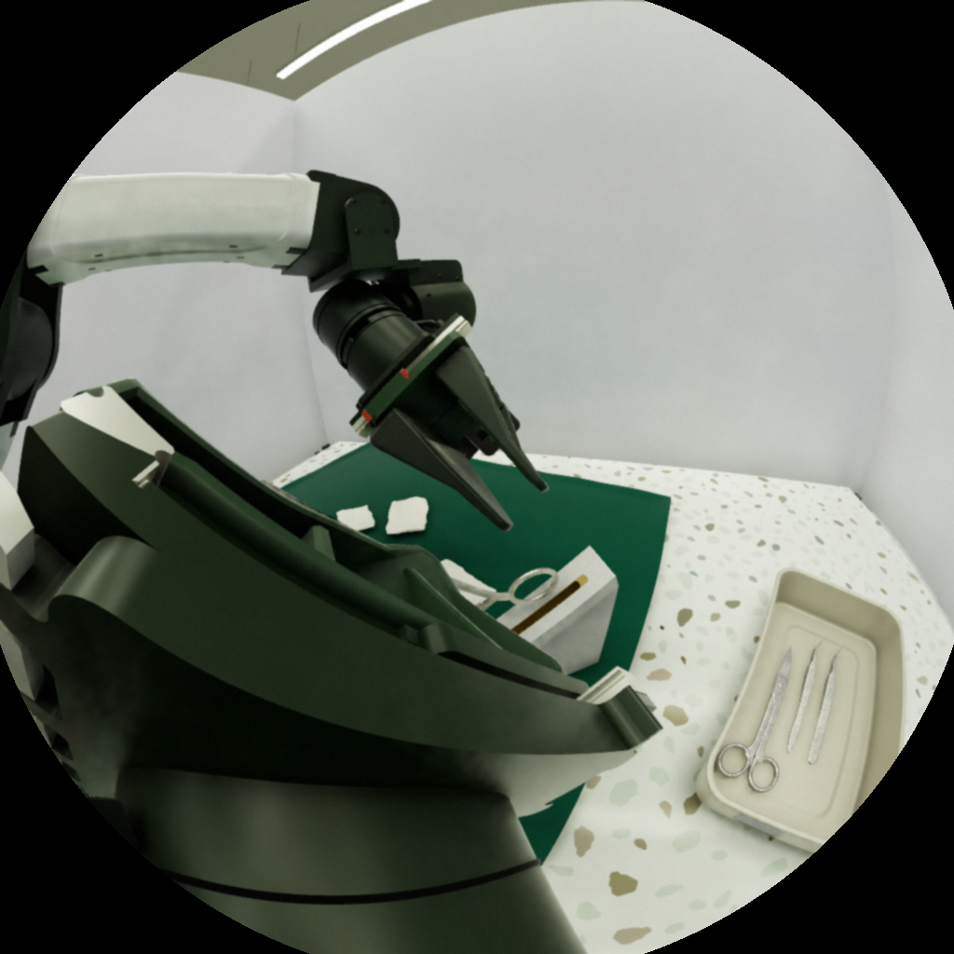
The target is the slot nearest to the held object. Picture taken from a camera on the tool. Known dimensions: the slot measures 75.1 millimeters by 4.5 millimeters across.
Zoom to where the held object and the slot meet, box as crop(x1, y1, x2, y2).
crop(360, 480, 590, 710)
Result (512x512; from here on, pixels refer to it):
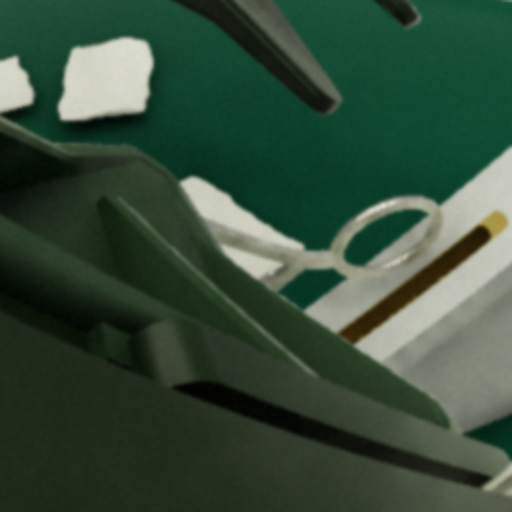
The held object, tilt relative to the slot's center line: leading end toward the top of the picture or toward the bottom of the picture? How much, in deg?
down, 10°
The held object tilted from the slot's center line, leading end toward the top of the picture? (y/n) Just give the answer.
no
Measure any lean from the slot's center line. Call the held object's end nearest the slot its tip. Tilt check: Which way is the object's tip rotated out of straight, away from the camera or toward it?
The tip is rotated 14° toward the camera.
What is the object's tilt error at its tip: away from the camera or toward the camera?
The tip is off by 14° toward the camera.
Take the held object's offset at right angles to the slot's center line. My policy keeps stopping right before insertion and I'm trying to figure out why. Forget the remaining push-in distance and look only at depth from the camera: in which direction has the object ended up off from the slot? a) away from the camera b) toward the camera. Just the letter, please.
a
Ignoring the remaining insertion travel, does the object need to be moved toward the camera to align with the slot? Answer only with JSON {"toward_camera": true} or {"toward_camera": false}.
{"toward_camera": true}
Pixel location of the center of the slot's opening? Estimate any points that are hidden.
(363, 325)
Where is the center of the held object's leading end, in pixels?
(339, 317)
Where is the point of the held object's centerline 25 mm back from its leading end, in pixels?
(280, 291)
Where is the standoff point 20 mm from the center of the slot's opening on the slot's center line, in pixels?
(335, 323)
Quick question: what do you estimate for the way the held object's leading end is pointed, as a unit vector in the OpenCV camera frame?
[0.58, 0.53, 0.61]
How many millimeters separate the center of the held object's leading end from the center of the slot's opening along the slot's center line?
2 mm
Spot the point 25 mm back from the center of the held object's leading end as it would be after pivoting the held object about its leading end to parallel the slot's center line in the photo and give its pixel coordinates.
(300, 312)
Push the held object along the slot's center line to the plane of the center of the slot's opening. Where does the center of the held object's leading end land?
(341, 317)
